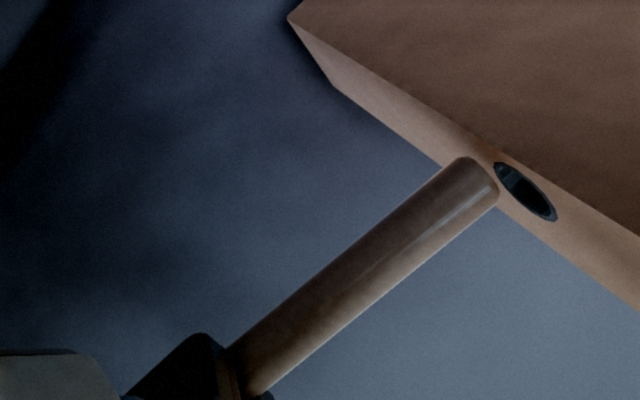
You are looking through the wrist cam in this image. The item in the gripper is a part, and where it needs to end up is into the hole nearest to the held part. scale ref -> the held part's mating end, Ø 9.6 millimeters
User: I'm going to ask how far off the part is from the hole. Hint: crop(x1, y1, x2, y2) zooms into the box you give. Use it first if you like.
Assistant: crop(310, 60, 590, 340)
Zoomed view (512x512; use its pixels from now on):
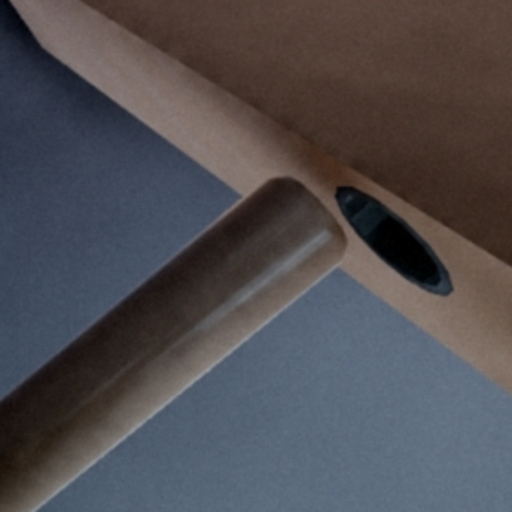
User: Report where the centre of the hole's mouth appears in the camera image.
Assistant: [391, 240]
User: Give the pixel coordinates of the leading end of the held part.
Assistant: [315, 210]
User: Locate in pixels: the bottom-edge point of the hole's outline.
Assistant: [438, 285]
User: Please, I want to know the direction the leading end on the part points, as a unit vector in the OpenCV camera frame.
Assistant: [0.76, -0.64, -0.07]
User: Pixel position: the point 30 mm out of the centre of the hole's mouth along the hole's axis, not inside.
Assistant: [133, 472]
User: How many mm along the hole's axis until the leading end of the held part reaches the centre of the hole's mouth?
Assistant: 3 mm
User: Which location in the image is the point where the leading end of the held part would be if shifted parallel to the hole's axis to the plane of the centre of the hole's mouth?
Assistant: [343, 185]
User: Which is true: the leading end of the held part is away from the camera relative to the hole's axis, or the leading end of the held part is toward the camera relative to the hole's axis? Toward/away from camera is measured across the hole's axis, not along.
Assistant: Toward
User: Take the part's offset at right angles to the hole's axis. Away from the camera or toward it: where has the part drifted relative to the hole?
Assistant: Toward it
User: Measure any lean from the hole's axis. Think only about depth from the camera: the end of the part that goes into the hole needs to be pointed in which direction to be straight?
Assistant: Away from the camera
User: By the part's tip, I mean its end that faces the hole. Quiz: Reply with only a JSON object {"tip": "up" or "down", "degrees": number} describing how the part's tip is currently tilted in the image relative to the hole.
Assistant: {"tip": "down", "degrees": 3}
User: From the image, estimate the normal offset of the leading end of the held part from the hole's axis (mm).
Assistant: 7 mm
